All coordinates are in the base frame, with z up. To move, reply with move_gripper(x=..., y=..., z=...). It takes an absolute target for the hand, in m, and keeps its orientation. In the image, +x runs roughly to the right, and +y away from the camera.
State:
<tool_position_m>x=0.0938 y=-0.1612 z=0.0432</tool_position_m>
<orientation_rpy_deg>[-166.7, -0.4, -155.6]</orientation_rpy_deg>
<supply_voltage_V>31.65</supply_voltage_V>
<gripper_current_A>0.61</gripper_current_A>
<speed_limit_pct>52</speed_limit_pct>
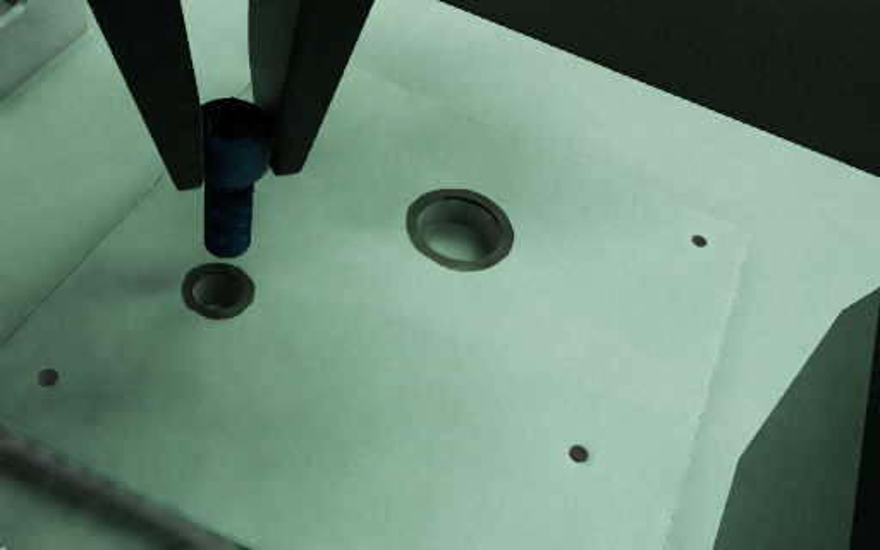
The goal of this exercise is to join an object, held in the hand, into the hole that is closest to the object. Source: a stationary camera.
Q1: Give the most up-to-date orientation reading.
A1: [-166.7, -0.4, -155.6]

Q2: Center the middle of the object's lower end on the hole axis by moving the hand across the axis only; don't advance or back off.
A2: move_gripper(x=0.0930, y=-0.1652, z=0.0432)
